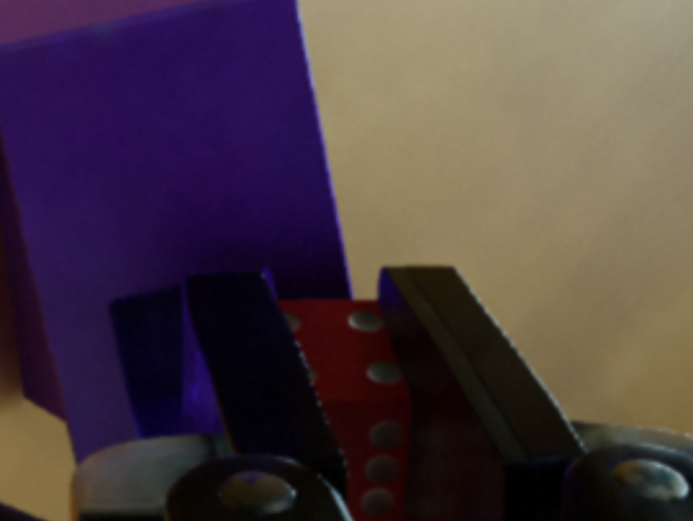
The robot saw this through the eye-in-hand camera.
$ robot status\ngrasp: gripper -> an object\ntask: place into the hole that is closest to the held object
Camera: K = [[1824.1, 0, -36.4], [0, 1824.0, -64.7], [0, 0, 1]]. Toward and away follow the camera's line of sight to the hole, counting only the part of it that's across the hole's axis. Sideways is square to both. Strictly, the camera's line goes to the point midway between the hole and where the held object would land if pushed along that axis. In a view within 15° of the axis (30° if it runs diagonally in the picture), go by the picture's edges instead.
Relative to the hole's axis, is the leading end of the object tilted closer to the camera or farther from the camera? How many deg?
Closer, 11°

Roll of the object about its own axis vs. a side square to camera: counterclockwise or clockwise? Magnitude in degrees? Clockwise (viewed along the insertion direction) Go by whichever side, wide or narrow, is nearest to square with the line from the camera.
Clockwise, 19°

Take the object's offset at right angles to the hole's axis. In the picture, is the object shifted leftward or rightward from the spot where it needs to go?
It's shifted rightward.

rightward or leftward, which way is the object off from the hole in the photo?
rightward

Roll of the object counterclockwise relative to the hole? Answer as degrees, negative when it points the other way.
-13
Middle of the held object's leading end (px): (306, 361)
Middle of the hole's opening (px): (204, 357)
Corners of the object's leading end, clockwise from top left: (232, 296), (393, 295), (377, 424), (221, 426)
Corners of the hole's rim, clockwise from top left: (106, 300), (269, 265), (299, 414), (139, 447)
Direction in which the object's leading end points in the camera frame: [-0.02, -0.41, 0.91]
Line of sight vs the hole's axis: 27°
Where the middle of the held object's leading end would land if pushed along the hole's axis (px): (298, 344)
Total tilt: 12°
